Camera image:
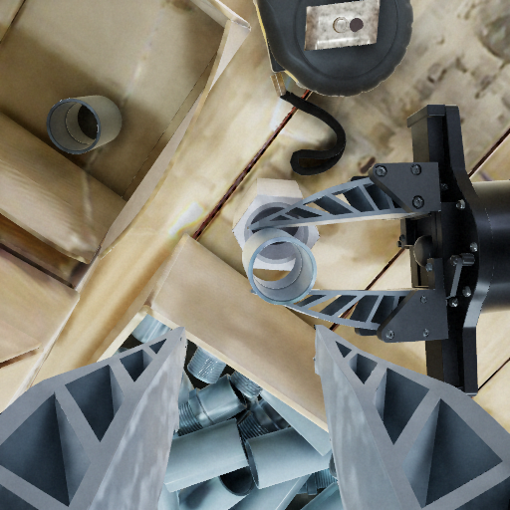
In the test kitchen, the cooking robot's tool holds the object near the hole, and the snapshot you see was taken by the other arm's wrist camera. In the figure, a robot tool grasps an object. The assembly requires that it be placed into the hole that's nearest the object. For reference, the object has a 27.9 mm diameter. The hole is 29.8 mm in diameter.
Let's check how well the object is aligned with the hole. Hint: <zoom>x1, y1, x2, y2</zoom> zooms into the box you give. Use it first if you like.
<zoom>190, 160, 340, 310</zoom>
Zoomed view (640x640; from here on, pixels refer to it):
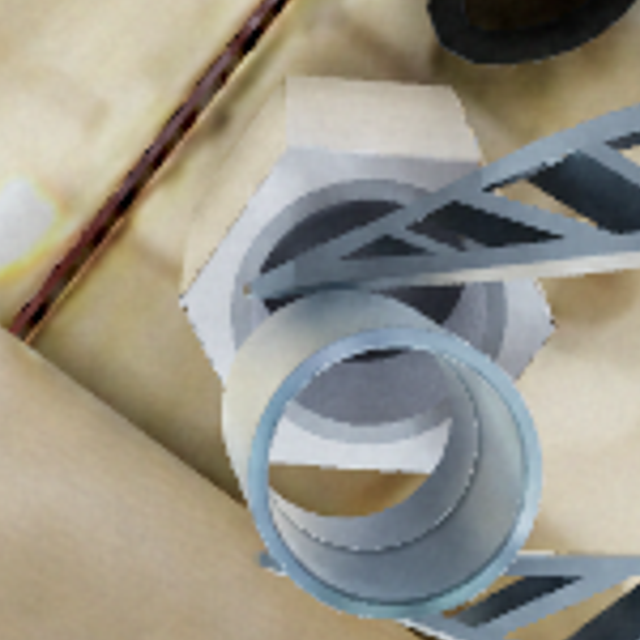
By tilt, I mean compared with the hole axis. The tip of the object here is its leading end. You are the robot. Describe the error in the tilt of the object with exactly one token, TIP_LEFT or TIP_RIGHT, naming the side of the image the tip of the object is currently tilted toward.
TIP_LEFT
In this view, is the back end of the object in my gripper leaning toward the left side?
No
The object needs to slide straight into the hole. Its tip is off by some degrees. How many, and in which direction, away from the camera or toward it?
10 degrees, away from the camera.
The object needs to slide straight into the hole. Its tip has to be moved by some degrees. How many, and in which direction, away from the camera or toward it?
10 degrees, toward the camera.
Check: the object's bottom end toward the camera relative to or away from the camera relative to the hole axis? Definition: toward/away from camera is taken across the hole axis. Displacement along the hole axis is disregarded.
away
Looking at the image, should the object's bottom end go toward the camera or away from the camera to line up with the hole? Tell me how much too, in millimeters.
toward, 1 mm
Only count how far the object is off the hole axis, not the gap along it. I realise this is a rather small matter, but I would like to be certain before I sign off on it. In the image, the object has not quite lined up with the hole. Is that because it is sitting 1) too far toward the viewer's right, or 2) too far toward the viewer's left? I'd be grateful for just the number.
2
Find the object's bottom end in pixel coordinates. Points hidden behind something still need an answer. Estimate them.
(344, 412)
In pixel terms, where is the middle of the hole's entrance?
(368, 314)
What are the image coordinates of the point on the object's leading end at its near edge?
(329, 290)
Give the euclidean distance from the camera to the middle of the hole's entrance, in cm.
30.8 cm
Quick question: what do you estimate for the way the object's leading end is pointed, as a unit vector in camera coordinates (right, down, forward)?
[-0.07, -0.12, 0.99]
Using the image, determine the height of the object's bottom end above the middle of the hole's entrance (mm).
35 mm
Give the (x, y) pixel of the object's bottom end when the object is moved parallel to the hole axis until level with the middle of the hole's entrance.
(337, 328)
